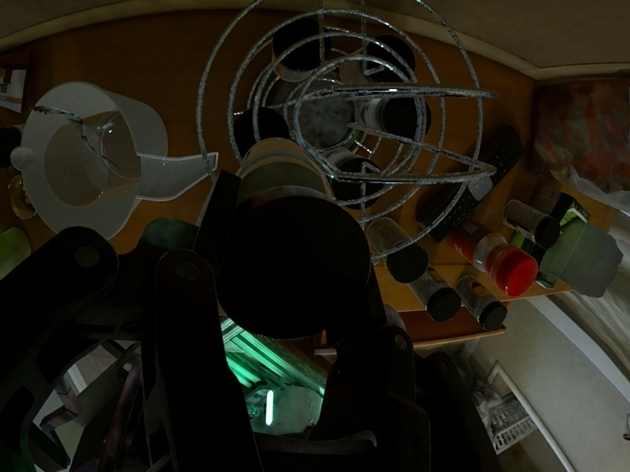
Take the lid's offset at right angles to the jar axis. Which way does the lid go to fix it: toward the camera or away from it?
Toward the camera, 5.6 mm.
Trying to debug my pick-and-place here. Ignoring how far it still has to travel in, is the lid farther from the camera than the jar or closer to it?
Farther
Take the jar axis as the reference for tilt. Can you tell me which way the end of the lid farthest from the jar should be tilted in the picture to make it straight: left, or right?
Left
